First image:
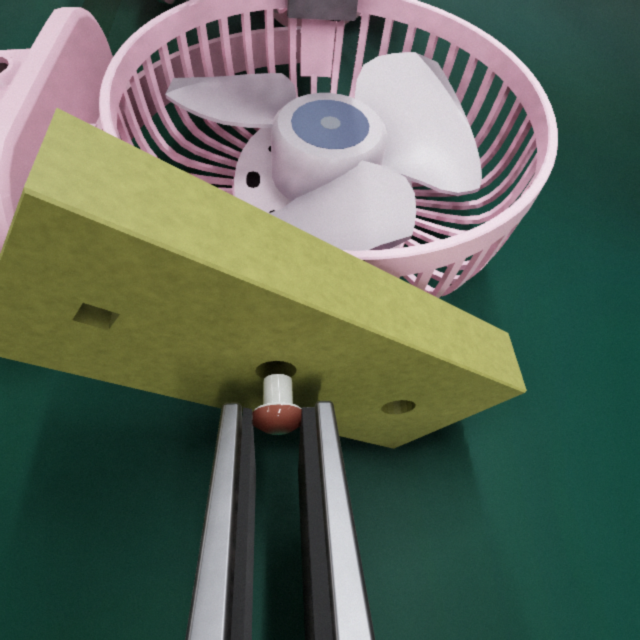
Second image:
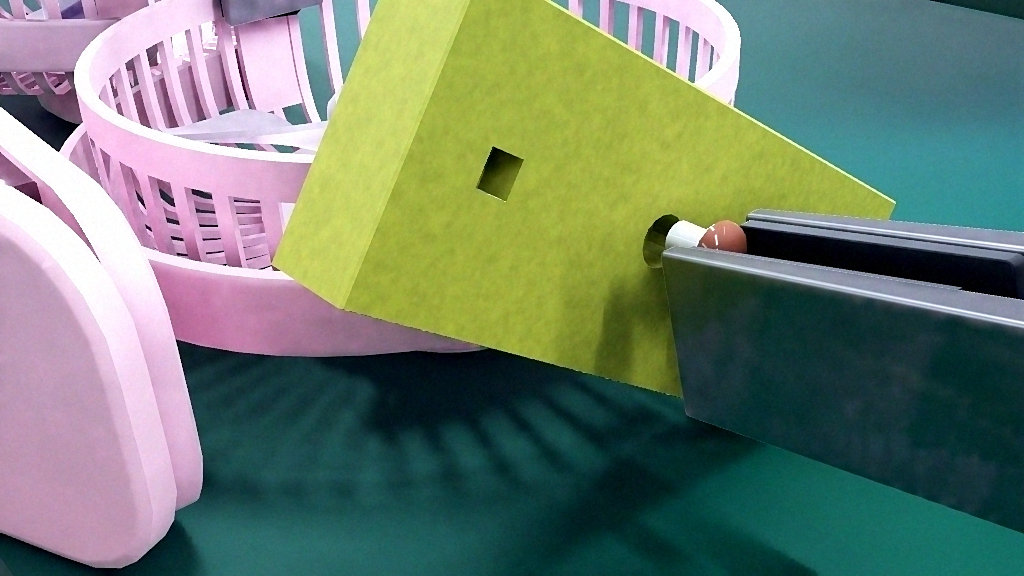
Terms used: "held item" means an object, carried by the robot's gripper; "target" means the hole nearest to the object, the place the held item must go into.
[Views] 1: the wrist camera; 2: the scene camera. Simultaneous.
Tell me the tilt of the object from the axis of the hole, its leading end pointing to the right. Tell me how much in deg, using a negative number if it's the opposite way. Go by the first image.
0
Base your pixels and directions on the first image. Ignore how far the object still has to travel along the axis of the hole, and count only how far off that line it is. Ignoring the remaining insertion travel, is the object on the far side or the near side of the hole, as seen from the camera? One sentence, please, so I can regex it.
It is on the near side.
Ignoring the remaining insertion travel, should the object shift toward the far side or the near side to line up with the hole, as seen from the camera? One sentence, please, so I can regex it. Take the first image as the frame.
It should shift toward the far side.
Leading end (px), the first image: (277, 380)
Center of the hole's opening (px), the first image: (276, 370)
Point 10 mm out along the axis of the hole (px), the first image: (276, 408)
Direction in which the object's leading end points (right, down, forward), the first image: [-0.06, -0.83, 0.56]
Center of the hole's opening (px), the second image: (662, 241)
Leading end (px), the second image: (678, 239)
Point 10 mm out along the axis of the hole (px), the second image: (704, 259)
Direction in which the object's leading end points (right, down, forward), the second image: [-0.63, -0.33, 0.70]
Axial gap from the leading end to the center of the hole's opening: 3.4 mm
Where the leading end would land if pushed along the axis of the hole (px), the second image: (664, 233)
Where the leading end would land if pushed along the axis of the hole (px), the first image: (277, 367)
